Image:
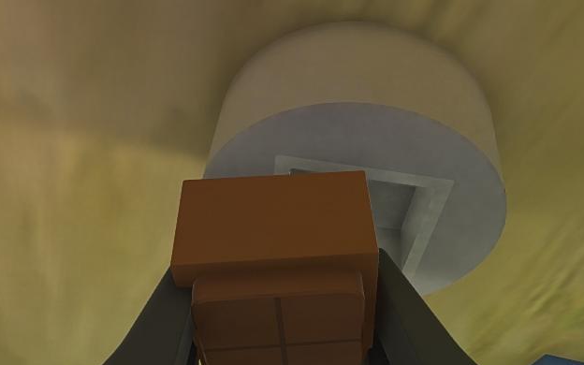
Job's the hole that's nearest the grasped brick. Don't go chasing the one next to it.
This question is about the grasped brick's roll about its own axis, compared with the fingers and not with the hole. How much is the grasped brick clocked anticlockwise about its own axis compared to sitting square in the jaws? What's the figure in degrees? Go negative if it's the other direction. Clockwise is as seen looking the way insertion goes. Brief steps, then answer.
Across its leading end, its midline runs from (197, 242) to (363, 232)
Square in the fingers, that would run from (196, 233) to (361, 240)
So it's rolled about 9° anticlockwise
Answer: 9
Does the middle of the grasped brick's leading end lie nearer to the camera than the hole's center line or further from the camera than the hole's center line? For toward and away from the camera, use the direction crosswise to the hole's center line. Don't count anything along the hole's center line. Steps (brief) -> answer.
Leading end at (281, 237), hole at (351, 225)
Gap along the axis ≈ 21.0 mm
Pushed straight in, it lands at (291, 161)
Its miss has a component of 57.6 px nearer to the camera
Scale that way ≈ 2.97 px/mm
Offset = 57.6 / 2.97 = 19.4 mm
Answer: Nearer
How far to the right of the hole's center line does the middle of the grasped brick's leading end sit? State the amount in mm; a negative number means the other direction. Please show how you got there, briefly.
Leading end at (281, 237), hole at (351, 225)
Gap along the axis ≈ 21.0 mm
Pushed straight in, it lands at (291, 161)
Its miss has a component of 64.6 px to the left
Scale that way ≈ 4.37 px/mm
Offset = 64.6 / 4.37 = 14.8 mm
Answer: -14.8
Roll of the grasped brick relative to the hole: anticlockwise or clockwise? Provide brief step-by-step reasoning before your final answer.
Across its leading end, its midline runs from (197, 242) to (363, 232)
Matched to the hole, that would run from (196, 233) to (361, 240)
So it's rolled about 9° anticlockwise
Answer: Anticlockwise
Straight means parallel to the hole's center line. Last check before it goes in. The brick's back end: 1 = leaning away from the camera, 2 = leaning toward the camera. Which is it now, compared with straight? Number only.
2
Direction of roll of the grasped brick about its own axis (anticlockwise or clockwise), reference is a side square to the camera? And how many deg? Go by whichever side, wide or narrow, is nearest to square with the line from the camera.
Anticlockwise, 3 degrees
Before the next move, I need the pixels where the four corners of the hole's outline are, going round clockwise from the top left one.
(290, 167), (435, 188), (401, 272), (278, 256)
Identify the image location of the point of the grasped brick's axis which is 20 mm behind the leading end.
(282, 323)
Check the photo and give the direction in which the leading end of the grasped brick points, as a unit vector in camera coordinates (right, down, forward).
[-0.08, -0.72, 0.69]
